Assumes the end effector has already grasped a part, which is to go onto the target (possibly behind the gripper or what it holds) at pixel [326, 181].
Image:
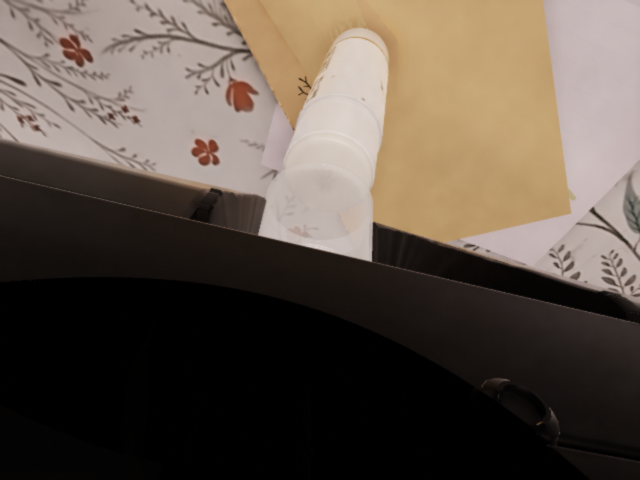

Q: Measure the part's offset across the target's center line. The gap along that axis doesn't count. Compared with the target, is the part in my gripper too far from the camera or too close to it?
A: It's too far from the camera.
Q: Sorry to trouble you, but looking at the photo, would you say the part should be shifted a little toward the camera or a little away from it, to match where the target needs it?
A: toward
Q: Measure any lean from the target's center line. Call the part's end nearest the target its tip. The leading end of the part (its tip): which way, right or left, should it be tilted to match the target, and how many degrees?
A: Right, 5°
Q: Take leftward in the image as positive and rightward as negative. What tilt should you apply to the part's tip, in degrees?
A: -5°
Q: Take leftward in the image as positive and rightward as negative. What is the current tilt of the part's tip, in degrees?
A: 5°
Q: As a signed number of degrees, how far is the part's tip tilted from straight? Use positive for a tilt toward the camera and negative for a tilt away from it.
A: +5°
